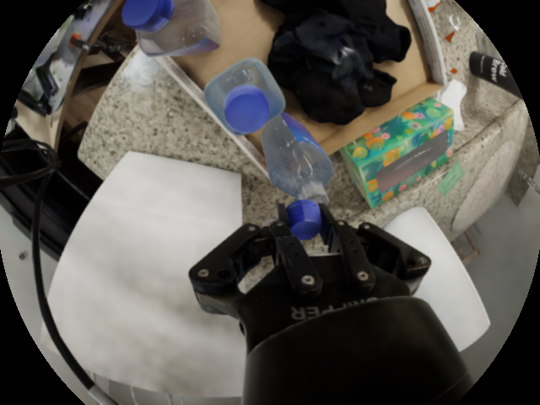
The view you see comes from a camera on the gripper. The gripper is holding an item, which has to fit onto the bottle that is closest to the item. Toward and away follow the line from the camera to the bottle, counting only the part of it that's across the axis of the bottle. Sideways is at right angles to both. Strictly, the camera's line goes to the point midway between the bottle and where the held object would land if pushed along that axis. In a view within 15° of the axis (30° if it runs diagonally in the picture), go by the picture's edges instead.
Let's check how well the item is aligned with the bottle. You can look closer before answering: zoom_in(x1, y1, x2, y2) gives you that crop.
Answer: zoom_in(260, 150, 370, 260)
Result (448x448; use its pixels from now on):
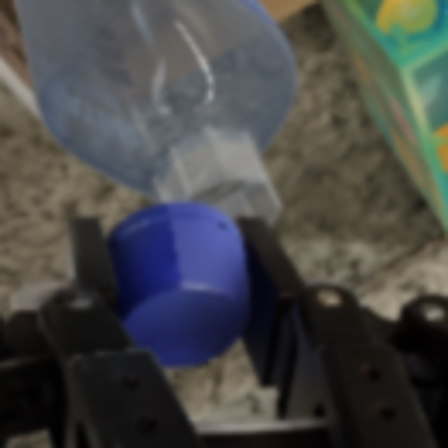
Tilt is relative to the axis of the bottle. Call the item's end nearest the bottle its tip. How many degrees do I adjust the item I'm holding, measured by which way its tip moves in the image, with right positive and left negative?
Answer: -5.3°
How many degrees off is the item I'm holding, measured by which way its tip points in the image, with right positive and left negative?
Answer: 5.3°
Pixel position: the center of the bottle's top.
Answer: (227, 217)
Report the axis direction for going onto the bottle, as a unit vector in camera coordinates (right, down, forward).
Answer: [-0.10, -0.67, 0.73]
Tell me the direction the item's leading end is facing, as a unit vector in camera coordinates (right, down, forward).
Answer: [0.00, -0.68, 0.74]
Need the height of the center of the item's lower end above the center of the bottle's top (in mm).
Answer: 4.5
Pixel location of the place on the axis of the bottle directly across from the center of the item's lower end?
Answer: (233, 232)
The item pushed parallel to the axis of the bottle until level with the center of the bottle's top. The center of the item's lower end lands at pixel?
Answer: (165, 238)
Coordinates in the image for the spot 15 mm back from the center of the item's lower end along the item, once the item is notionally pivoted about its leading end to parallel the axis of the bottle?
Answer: (186, 305)
